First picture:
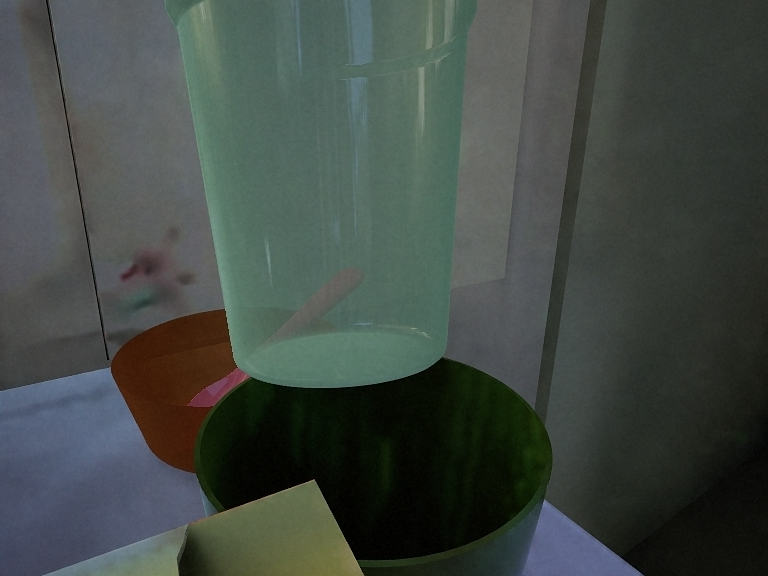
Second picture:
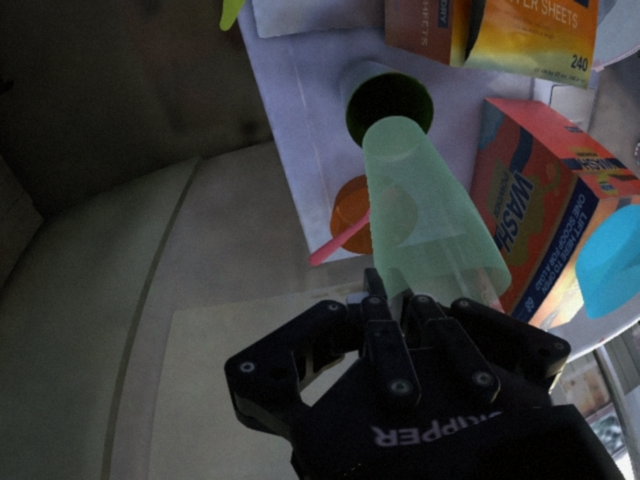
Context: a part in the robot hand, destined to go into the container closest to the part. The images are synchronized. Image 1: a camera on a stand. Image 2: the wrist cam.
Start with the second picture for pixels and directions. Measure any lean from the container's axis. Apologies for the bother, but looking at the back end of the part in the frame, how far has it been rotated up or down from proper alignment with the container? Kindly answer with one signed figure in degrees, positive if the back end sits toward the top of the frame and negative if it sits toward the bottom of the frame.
-10°

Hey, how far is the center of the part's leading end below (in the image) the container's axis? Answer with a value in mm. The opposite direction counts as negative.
20.0

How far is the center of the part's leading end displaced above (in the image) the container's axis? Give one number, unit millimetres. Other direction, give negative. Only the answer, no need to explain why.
-20.0

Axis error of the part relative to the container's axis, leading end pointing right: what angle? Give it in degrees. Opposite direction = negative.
1

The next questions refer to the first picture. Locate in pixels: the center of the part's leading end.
(342, 354)

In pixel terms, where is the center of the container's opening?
(374, 422)

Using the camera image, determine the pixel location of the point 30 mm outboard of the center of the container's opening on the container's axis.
(377, 299)

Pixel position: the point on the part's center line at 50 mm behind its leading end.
(332, 154)

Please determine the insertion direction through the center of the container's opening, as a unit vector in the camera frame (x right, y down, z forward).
[-0.02, 0.95, 0.32]

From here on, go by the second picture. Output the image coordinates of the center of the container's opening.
(391, 116)

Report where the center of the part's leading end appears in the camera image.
(392, 141)

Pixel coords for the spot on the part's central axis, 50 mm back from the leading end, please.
(408, 181)

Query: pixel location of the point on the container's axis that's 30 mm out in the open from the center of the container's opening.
(402, 130)

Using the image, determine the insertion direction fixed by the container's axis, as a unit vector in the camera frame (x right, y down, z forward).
[-0.07, -0.70, 0.71]

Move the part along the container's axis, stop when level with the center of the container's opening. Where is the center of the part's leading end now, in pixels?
(390, 137)

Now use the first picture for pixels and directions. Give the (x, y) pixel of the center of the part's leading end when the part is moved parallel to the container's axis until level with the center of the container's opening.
(342, 382)

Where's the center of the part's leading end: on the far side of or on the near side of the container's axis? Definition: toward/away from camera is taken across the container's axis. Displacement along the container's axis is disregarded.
far side

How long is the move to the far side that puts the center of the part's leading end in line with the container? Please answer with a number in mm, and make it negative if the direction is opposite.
-18.4
